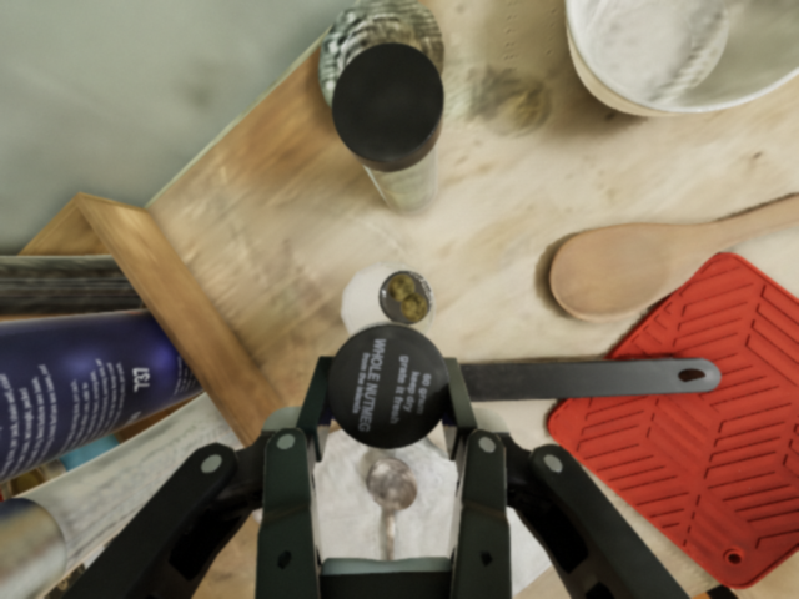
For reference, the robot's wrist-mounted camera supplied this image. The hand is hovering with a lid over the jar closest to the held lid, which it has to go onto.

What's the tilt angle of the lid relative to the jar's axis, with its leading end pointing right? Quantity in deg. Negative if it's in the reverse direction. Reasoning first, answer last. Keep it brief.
Leading end at (388, 377)
10 mm back along its center line: (388, 384)
If it were straight, that would be at (383, 385)
The difference has a component of 4.9 px right
At about 2.4 px/mm, that's 4.9 / 2.4 = 2.0 mm
Its tail end leans asin(2.0 / 10) = 12° that way, so its leading end points left
=> -12

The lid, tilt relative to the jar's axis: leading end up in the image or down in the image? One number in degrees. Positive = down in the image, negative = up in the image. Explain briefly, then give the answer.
Leading end at (388, 377)
10 mm back along its center line: (388, 384)
If it were straight, that would be at (383, 385)
The difference has a component of 0.8 px up in the image
At about 2.39 px/mm, that's 0.8 / 2.39 = 0.3 mm
Its tail end leans asin(0.3 / 10) = 2° that way, so its leading end points down in the image
=> 2

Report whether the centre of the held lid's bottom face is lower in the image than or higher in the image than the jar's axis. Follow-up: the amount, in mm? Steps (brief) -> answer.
Leading end at (388, 377), jar at (386, 309)
Gap along the axis ≈ 8.6 mm
Pushed straight on, it lands at (391, 371)
Its miss has a component of 62.5 px down in the image
Scale that way ≈ 2.09 px/mm
Offset = 62.5 / 2.09 = 29.9 mm
=> Lower, 29.9 mm

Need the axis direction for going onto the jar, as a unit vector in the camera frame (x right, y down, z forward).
[0.14, -0.05, 0.99]

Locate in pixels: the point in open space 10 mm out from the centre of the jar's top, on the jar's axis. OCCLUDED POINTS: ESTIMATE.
(381, 311)

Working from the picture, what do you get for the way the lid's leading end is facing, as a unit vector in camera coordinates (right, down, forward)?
[-0.07, -0.02, 1.00]
